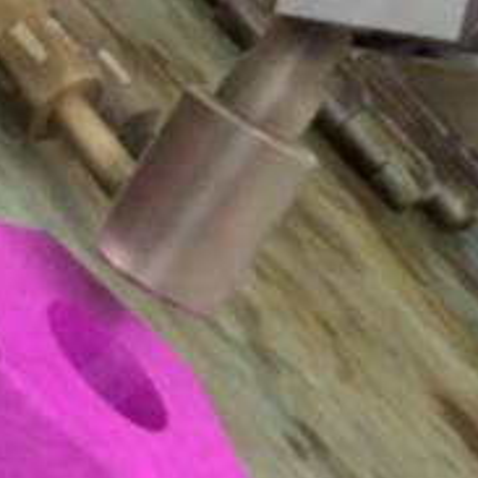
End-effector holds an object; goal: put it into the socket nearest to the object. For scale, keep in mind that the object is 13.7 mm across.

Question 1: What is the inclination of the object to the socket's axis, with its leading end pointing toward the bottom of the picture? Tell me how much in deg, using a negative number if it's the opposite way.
+15

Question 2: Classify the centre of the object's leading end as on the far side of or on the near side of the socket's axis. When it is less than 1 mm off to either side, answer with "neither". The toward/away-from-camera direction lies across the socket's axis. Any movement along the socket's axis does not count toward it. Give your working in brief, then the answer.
Leading end at [152, 279], socket at [107, 365]
Gap along the axis ≈ 5.7 mm
Pushed straight in, it lands at [108, 318]
Its miss has a component of 31.8 px to the far side
Scale that way ≈ 3.25 px/mm
Offset = 31.8 / 3.25 = 9.8 mm
Answer: far side

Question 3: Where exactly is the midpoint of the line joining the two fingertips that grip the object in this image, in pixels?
[398, 33]

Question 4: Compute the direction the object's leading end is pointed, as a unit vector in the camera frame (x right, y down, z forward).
[-0.48, 0.83, 0.29]

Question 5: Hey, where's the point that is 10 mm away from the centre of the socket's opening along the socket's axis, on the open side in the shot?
[190, 292]

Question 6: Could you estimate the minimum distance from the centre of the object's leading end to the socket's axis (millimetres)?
10.3 mm
